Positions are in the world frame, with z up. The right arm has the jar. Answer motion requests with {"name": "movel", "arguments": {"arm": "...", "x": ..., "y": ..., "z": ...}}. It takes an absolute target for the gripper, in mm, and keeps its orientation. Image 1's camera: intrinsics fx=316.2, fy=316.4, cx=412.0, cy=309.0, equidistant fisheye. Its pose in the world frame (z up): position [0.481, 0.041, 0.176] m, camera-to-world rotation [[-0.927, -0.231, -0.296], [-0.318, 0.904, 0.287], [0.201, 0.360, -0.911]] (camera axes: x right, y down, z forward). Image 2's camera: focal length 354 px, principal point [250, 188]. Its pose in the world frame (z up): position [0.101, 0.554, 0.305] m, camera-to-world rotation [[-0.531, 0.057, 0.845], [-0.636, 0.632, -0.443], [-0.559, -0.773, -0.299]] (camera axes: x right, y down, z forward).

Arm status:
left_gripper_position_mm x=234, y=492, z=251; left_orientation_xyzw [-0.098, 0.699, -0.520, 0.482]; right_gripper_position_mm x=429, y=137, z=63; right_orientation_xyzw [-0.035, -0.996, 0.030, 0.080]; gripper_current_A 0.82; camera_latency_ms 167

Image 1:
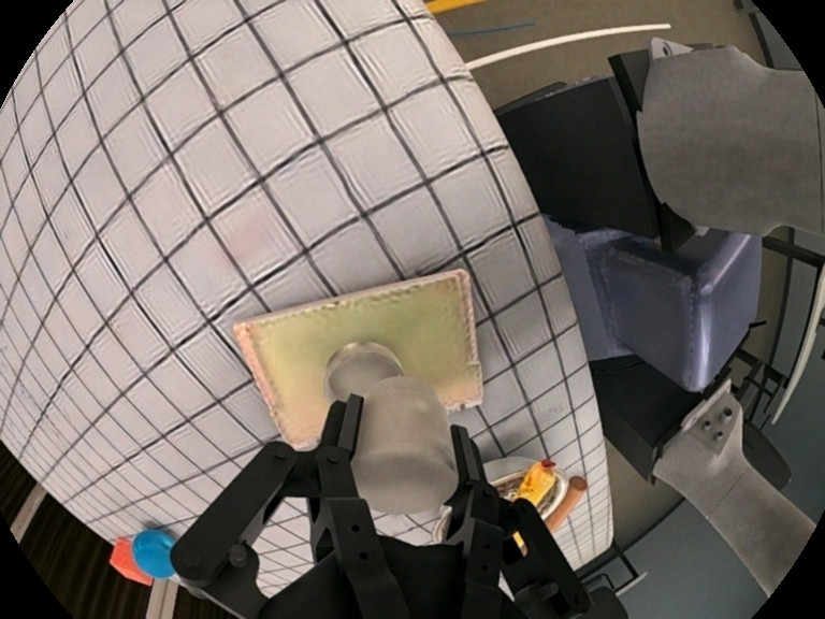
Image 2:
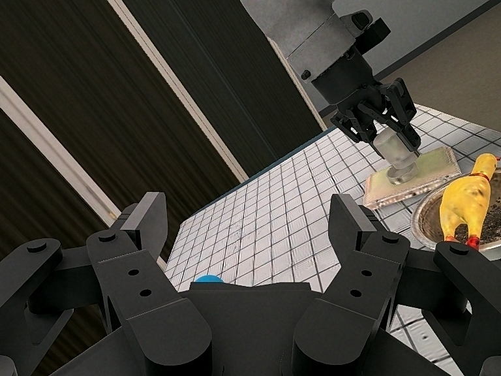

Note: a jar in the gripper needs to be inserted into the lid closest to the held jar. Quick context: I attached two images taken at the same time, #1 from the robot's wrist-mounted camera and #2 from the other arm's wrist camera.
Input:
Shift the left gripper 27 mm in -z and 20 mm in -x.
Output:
{"name": "movel", "arguments": {"arm": "left", "x": 214, "y": 492, "z": 224}}
